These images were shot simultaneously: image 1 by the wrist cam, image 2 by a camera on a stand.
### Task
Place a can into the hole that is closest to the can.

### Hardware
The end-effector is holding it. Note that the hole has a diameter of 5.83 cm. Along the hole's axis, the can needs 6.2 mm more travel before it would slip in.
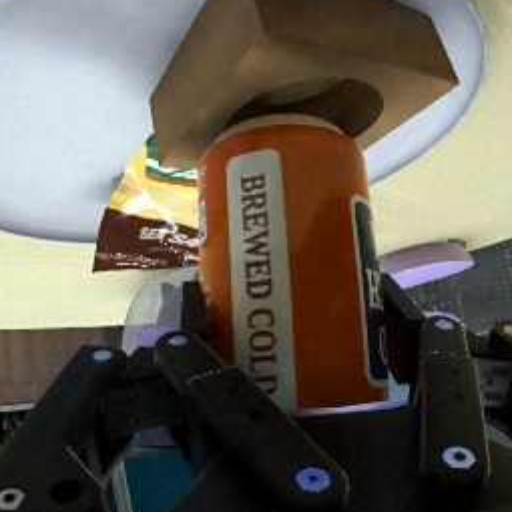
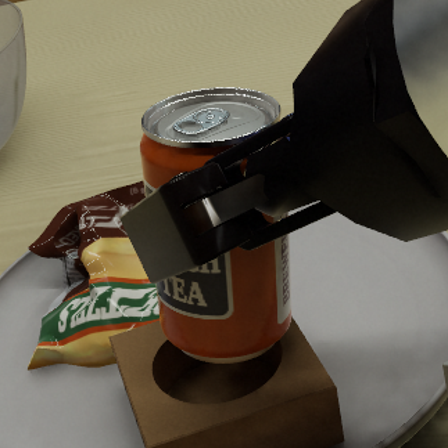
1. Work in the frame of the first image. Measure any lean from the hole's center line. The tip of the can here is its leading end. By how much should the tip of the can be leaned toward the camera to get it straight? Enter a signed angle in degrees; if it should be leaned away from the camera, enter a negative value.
3°

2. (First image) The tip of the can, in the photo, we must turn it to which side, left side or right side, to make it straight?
left

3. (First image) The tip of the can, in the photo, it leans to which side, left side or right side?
right

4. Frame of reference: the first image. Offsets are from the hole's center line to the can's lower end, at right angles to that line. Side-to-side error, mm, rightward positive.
-10.7 mm

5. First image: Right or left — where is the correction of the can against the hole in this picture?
Right
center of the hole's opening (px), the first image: [304, 123]
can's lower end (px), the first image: [279, 146]
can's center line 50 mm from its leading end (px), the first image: [290, 287]
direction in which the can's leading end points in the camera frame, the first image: [-0.03, -0.97, 0.24]
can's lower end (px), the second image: [226, 333]
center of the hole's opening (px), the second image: [216, 358]
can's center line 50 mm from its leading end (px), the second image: [219, 236]
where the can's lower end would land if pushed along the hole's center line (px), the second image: [228, 343]
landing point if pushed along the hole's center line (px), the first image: [275, 131]

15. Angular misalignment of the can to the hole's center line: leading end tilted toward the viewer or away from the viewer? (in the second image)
toward

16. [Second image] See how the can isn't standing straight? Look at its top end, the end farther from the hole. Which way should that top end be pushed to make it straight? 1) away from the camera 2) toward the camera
2
